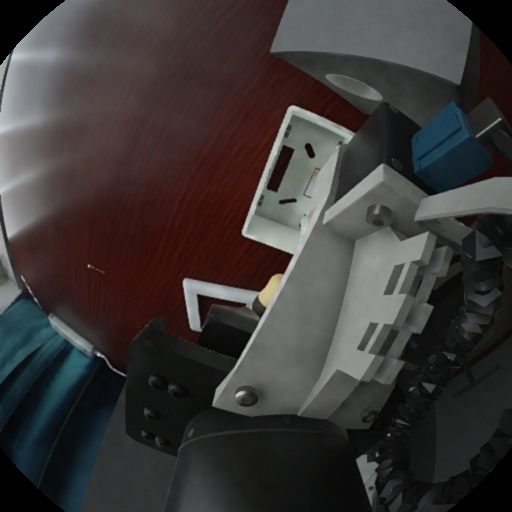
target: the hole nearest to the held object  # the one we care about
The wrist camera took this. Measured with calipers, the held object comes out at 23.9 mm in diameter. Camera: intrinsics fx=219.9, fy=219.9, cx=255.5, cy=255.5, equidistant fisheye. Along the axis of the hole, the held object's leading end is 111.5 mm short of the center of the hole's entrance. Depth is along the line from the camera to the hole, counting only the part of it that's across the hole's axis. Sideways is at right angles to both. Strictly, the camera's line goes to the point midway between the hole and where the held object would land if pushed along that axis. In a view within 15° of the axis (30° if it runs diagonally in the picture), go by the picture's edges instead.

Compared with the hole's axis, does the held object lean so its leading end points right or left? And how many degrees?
2° right
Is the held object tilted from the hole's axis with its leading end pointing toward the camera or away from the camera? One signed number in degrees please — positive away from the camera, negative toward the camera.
13
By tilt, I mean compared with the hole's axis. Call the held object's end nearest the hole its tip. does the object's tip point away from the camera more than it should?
yes
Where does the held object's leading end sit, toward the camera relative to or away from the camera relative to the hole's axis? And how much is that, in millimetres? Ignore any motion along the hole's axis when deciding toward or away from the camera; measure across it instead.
0.2 mm toward
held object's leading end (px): (286, 277)
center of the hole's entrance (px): (354, 87)
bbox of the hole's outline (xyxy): [327, 75, 380, 99]
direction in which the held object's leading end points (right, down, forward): [0.38, -0.84, -0.39]
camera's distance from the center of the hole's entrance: 11.3 cm
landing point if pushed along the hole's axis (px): (365, 92)
